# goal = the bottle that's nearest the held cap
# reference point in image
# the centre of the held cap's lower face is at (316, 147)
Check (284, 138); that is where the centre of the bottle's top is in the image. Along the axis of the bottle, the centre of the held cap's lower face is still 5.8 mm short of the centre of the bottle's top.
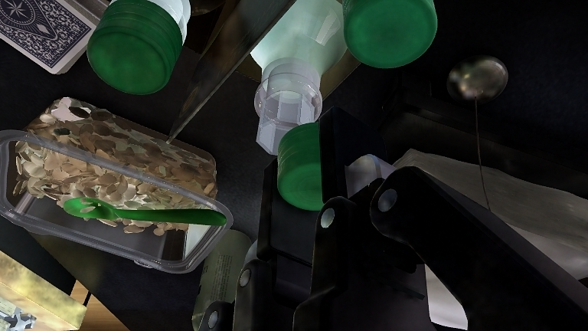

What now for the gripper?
Tilt the held cap's tail end 3° left and 2° away from the camera, pivoting on its leading end. Move the held cap 11.1 mm left and 2.9 mm away from the camera. Then slide it straight on.
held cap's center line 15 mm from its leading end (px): (316, 181)
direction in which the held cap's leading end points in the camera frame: [0.01, -0.73, 0.68]
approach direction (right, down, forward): [0.07, -0.75, 0.65]
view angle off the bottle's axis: 46°
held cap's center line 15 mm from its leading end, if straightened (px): (314, 182)
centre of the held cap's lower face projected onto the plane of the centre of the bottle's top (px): (316, 135)
